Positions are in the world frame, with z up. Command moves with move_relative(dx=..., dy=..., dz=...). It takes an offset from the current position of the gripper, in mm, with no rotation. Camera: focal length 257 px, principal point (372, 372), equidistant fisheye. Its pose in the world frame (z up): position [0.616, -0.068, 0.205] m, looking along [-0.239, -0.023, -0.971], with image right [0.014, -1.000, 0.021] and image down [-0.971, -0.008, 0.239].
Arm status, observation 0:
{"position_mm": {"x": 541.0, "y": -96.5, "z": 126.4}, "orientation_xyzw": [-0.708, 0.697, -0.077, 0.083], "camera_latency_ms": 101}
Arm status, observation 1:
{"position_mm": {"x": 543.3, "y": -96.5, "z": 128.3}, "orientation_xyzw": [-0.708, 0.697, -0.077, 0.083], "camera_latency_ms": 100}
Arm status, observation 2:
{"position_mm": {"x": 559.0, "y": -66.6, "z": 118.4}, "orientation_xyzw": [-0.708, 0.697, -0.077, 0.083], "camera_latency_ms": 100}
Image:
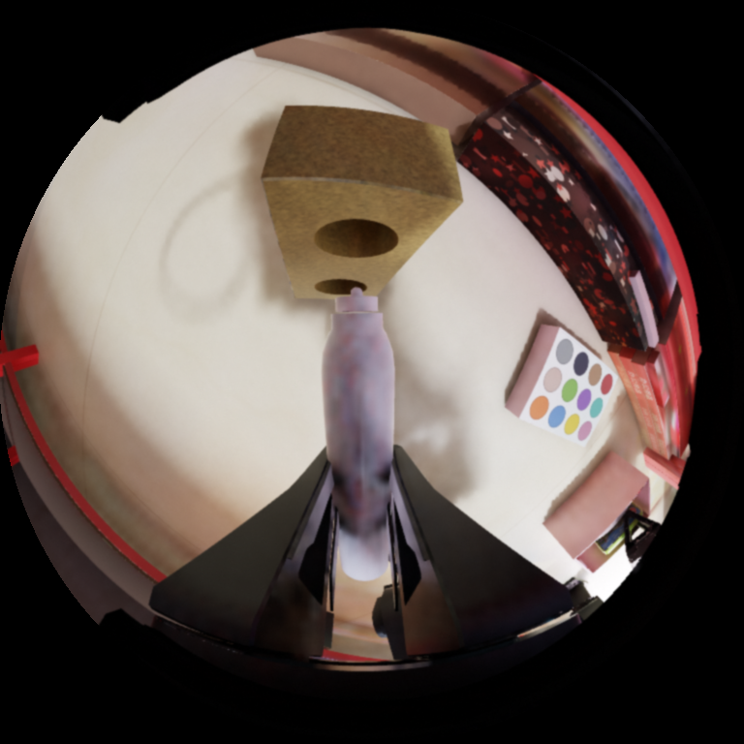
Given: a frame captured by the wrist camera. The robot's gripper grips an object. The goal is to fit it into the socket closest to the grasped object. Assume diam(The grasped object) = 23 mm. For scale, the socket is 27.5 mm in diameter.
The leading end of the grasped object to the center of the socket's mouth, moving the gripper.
move_relative(dx=16.0, dy=0.6, dz=-5.3)
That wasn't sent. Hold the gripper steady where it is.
move_relative(dx=0.0, dy=0.0, dz=0.0)
